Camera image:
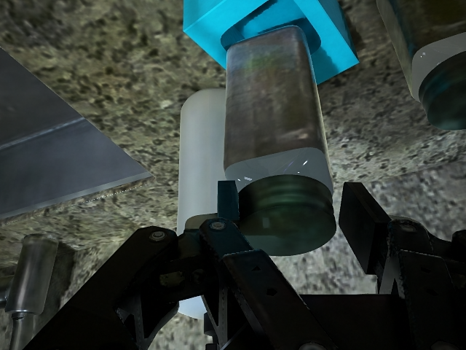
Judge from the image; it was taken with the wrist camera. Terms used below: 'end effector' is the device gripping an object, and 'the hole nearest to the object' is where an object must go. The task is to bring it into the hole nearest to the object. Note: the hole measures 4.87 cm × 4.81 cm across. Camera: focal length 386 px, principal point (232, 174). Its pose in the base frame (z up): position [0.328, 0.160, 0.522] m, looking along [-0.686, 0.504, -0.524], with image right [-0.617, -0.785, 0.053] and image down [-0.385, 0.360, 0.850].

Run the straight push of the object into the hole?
Not yet. Swing the object's back end 6 degrees away from the camera, pivoting on its leading end. Roll it 19 degrees counterclockwise, as seen from its back end. Move the object 1.9 mm right and 10.9 mm towards the camera. Then push it straight in.
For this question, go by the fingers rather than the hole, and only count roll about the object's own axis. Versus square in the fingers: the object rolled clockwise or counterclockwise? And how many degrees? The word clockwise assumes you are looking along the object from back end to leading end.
Counterclockwise, 22 degrees
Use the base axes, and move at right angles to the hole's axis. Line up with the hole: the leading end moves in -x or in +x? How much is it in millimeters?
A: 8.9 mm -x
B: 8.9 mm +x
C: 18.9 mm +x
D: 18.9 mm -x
B
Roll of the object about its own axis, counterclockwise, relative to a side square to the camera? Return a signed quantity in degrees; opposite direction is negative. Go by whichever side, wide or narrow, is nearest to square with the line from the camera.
+9
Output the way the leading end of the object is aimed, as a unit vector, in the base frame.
[-0.10, 0.03, -0.99]
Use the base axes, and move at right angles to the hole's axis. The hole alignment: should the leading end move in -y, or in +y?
-y
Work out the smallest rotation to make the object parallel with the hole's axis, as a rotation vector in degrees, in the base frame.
[-2, -6, 0]
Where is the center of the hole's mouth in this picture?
(271, 42)
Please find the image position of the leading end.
(271, 63)
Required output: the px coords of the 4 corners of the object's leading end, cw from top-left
(223, 44), (301, 19), (315, 81), (247, 100)
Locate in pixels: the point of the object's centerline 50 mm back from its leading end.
(278, 122)
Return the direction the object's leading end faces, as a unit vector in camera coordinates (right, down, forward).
[-0.01, -0.79, 0.61]
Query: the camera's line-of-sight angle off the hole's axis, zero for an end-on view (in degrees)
40 degrees
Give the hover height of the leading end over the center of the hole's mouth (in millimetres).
5.9 mm
